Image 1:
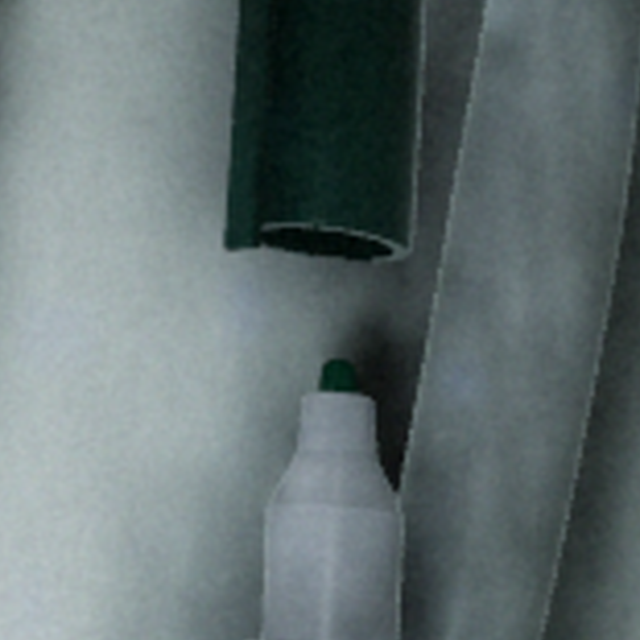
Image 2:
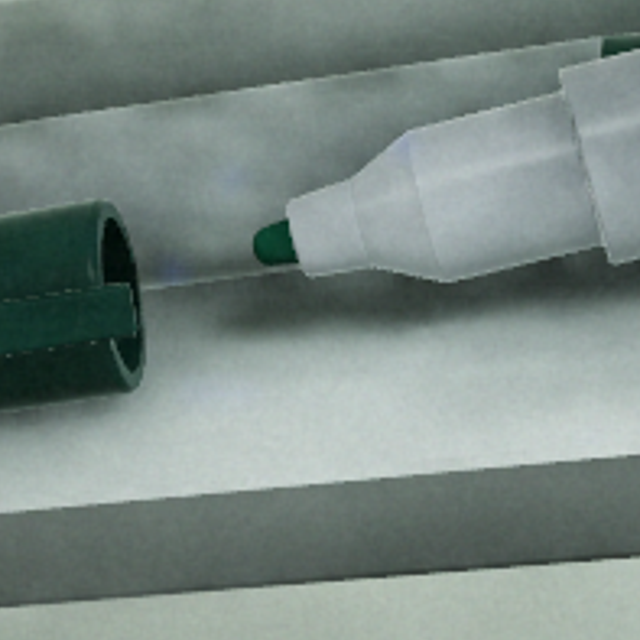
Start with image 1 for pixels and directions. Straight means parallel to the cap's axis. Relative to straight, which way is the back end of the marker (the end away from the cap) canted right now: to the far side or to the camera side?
Camera side

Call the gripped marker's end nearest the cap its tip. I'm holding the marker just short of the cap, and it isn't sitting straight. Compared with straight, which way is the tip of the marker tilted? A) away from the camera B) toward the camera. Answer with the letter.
A

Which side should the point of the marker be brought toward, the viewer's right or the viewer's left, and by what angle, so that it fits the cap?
The viewer's right, 3°

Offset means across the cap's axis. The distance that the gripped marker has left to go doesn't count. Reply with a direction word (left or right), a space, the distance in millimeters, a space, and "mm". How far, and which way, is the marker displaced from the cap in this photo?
right 2.4 mm

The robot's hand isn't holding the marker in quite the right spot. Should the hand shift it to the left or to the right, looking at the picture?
It should shift it to the left.

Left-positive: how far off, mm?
-2.4 mm
